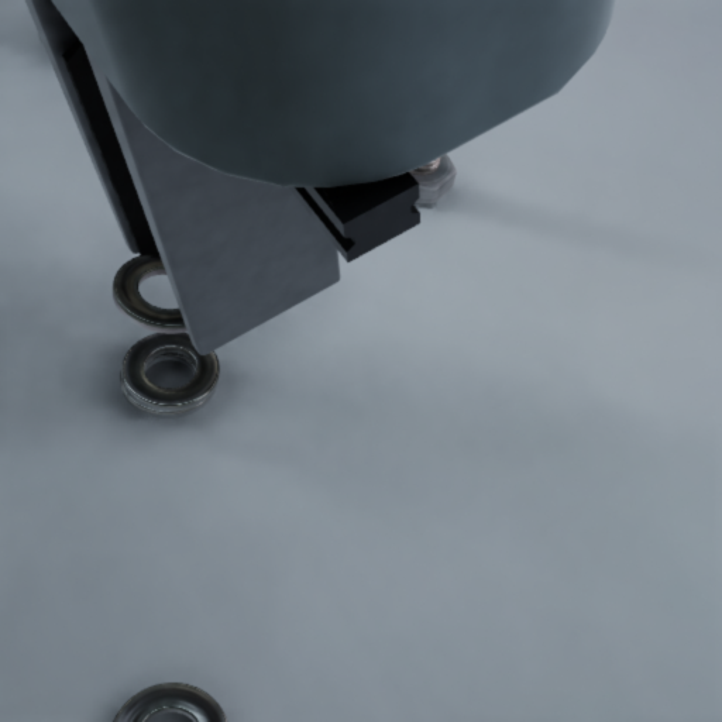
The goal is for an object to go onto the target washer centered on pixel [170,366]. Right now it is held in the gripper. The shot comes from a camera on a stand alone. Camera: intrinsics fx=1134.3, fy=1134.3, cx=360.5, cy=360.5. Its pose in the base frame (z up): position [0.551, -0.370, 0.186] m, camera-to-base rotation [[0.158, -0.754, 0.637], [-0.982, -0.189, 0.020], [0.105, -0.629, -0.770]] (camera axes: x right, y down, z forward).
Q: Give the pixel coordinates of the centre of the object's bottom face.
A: [166, 295]

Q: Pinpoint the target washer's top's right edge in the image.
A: [220, 365]

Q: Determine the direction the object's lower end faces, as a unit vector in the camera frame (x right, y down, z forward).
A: [-0.22, 0.65, 0.72]

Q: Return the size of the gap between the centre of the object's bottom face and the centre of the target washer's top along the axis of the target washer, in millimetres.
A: 22.3

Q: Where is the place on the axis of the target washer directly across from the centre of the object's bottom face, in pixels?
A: [168, 292]

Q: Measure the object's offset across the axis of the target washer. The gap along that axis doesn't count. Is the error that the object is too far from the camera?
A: No

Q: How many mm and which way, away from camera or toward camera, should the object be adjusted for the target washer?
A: 0.8 mm away from the camera.

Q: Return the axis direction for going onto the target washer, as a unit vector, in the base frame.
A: [0.00, 0.00, -1.00]

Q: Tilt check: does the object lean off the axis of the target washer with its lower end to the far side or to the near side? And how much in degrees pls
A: 2° to the near side

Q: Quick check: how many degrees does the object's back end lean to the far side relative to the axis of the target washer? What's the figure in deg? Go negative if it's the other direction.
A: +2

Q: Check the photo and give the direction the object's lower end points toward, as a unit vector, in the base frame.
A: [-0.07, 0.11, -0.99]

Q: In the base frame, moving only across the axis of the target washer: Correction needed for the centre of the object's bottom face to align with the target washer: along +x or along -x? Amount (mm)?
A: 0.8 mm +x

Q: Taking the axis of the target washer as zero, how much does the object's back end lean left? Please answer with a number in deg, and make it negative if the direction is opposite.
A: -7

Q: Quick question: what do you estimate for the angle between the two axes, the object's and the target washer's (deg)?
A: 7
